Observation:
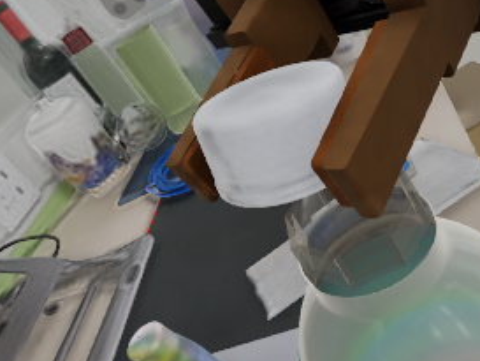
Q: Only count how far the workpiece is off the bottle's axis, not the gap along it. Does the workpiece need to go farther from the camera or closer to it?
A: Closer to the camera, by 14 mm.

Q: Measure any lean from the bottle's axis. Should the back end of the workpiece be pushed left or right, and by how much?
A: Left, 9.9°

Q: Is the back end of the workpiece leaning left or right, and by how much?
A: Right, 9.9°

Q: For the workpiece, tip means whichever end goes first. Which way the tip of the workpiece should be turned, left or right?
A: It should be turned to the right.

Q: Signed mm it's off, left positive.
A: 5 mm

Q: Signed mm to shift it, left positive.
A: -5 mm

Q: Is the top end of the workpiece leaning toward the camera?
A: No

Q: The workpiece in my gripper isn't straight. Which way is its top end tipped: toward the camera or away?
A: Away from the camera.

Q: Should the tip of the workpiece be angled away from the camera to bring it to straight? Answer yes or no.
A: yes
